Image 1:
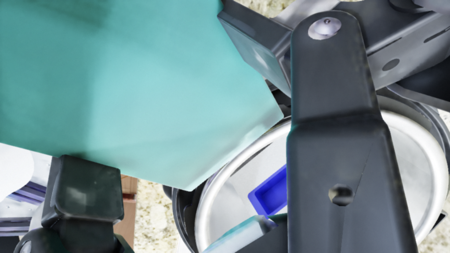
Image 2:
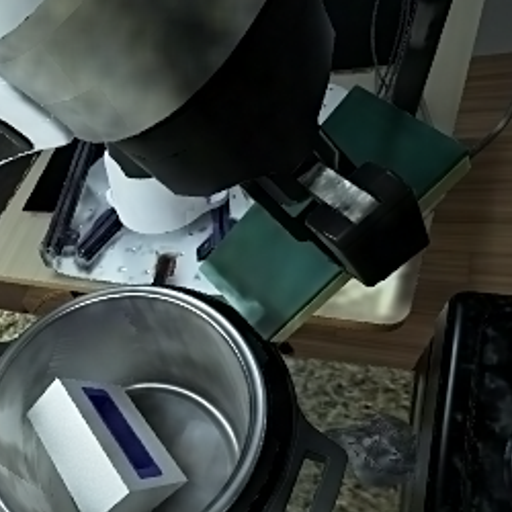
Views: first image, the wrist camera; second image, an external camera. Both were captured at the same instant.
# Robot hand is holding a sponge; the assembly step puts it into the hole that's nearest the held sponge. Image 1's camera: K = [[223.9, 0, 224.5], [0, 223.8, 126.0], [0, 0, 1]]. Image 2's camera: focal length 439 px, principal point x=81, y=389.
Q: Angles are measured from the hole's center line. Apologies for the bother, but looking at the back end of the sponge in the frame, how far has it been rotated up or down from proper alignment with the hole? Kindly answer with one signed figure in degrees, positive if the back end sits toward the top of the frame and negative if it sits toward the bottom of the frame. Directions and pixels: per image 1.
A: -4°
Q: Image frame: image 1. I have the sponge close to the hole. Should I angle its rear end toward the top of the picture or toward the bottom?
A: Top
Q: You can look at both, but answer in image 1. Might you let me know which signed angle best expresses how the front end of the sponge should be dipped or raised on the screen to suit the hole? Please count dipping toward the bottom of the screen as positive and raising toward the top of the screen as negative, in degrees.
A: +4°
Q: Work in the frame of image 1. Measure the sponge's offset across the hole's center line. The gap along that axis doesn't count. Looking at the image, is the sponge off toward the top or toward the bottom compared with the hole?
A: It's off toward the bottom of the image.
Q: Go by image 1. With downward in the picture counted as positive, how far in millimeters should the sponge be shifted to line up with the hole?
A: -2.9 mm
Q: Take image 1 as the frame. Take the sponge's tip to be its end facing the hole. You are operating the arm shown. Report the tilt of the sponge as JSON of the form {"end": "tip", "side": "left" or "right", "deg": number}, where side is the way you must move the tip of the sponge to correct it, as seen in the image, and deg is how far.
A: {"end": "tip", "side": "right", "deg": 3}
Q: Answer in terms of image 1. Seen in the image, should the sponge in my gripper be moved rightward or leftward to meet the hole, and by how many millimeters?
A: Rightward, 3.9 mm
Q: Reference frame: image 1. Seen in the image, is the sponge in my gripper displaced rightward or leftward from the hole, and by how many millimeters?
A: Leftward, 3.9 mm
